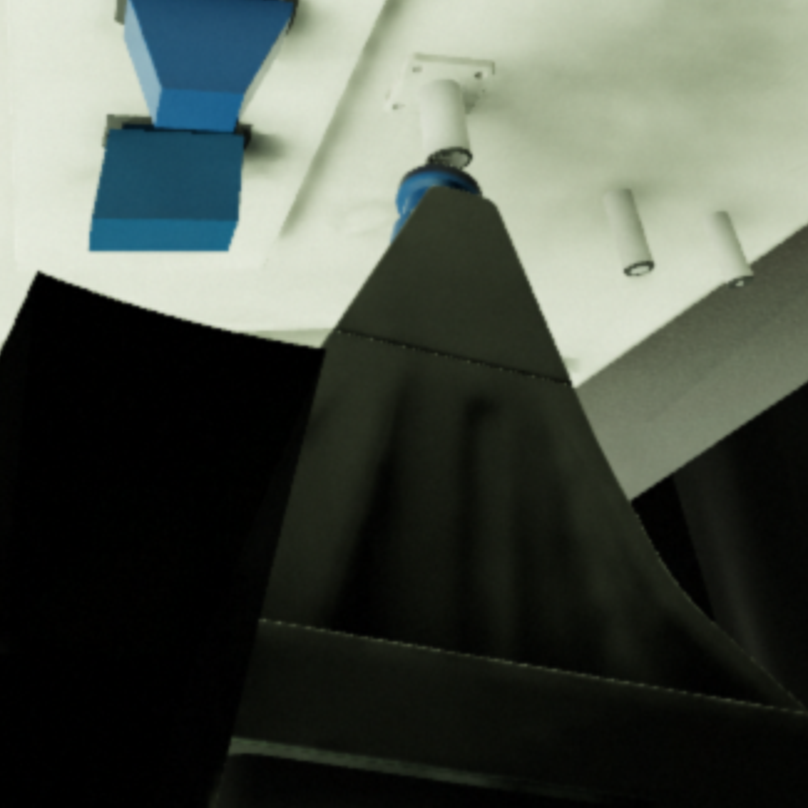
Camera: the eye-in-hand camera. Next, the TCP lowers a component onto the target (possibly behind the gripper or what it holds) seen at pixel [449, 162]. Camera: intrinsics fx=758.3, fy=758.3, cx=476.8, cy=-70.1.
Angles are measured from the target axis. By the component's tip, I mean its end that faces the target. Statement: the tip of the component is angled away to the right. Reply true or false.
true

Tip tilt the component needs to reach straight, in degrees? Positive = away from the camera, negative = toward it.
-19°

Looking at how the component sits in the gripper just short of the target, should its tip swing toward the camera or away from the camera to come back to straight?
Its tip should swing 19° toward the camera.

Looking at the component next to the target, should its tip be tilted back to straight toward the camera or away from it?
Its tip should be tilted back toward the camera.

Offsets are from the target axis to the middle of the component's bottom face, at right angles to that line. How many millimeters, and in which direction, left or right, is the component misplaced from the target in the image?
2 mm, left

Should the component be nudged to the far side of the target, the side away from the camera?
Yes

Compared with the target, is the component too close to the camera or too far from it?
Too close
